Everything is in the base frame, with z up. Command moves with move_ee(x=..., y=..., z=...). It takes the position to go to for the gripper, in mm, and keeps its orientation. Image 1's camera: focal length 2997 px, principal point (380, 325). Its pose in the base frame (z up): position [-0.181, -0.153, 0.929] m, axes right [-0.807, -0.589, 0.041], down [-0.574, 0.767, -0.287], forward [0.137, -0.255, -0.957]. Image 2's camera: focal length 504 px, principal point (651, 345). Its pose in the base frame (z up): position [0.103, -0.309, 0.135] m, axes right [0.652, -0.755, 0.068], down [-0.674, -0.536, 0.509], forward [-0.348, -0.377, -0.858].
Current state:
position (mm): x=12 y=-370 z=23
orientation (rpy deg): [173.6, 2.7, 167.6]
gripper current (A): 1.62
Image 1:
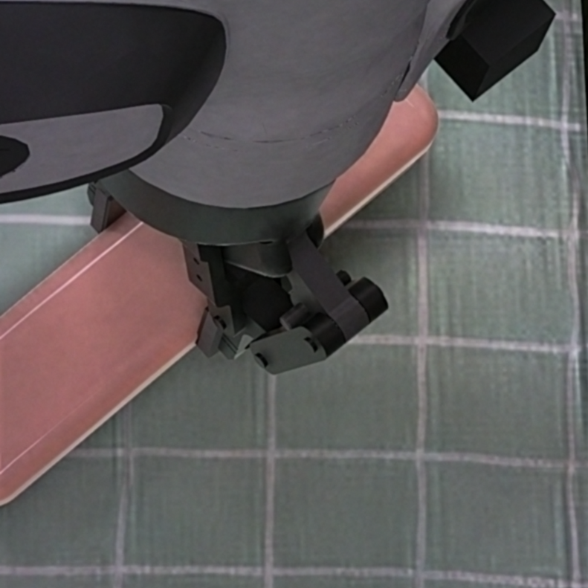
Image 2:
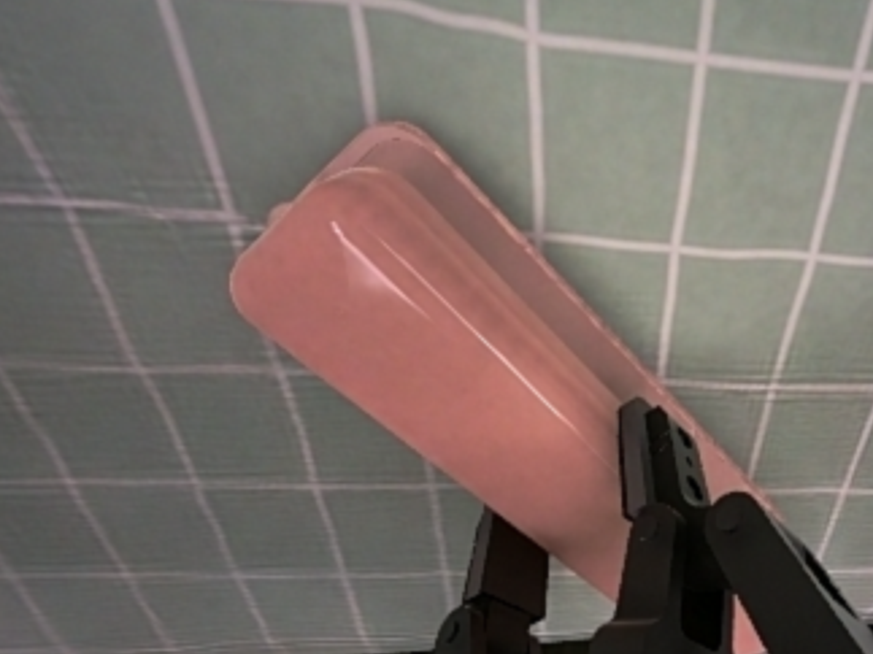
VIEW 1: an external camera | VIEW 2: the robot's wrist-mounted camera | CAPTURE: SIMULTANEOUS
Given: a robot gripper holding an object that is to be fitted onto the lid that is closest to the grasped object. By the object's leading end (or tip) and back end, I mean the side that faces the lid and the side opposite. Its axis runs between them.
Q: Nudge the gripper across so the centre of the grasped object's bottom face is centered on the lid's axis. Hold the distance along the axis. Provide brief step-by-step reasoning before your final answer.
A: Now at x=12 y=-370 z=23
Move by x=5 y=3 z=0
x: 12 + 5 = 17
y: -370 + 3 = -367
z: 23 + 0 = 23
Answer: move_ee(x=17, y=-367, z=23)
